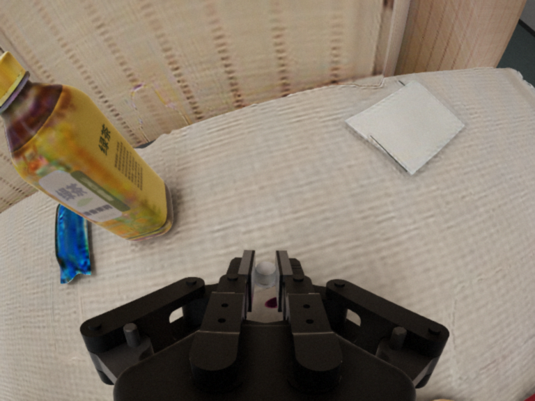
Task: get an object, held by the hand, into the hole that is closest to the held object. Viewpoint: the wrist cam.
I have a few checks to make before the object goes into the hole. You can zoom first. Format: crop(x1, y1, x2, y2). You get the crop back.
crop(230, 230, 330, 330)
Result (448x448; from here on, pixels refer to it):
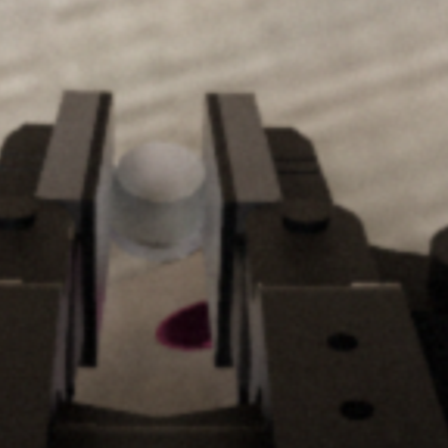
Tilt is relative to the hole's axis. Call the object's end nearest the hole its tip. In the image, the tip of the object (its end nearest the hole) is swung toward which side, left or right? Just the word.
left
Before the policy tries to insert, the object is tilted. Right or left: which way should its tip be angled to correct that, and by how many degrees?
Right, 11.1 degrees
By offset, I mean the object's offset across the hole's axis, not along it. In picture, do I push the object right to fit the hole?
Yes
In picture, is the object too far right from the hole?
No
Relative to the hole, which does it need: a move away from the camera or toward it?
away
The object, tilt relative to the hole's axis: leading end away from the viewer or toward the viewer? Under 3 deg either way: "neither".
Away
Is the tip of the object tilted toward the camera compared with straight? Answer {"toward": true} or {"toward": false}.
{"toward": false}
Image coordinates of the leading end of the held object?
[158, 225]
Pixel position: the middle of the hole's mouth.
[212, 322]
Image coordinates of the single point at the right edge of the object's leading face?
[208, 219]
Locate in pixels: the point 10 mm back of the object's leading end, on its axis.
[159, 173]
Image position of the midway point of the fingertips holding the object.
[157, 177]
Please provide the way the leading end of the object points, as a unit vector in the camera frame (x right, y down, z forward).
[-0.02, 0.88, 0.47]
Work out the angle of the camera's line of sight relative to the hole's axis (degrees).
64.4
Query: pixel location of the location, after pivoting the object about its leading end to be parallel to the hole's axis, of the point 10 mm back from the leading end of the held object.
[141, 159]
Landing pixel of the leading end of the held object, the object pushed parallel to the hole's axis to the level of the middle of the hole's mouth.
[187, 334]
